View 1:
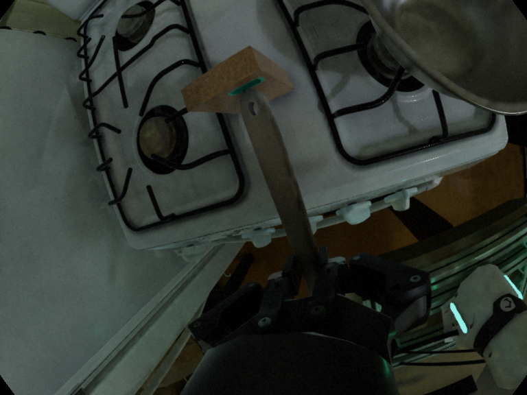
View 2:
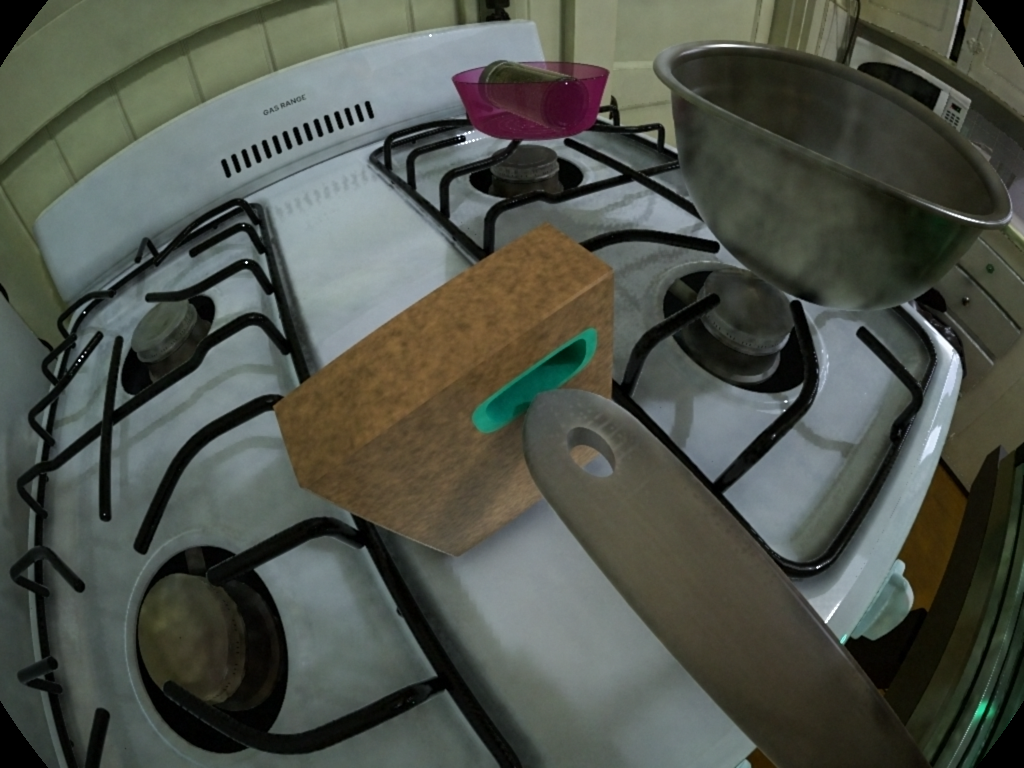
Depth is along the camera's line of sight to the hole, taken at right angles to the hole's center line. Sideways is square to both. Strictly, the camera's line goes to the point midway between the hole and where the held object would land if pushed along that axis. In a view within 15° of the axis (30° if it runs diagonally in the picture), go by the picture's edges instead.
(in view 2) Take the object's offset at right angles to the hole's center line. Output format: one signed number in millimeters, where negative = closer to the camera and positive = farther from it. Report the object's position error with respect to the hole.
4

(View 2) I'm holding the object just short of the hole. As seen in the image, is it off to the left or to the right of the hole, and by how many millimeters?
To the left, 2 mm

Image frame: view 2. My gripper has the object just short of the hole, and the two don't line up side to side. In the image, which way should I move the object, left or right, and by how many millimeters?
Right, 2 mm

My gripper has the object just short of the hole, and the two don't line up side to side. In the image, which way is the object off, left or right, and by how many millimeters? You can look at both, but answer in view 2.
Left, 2 mm
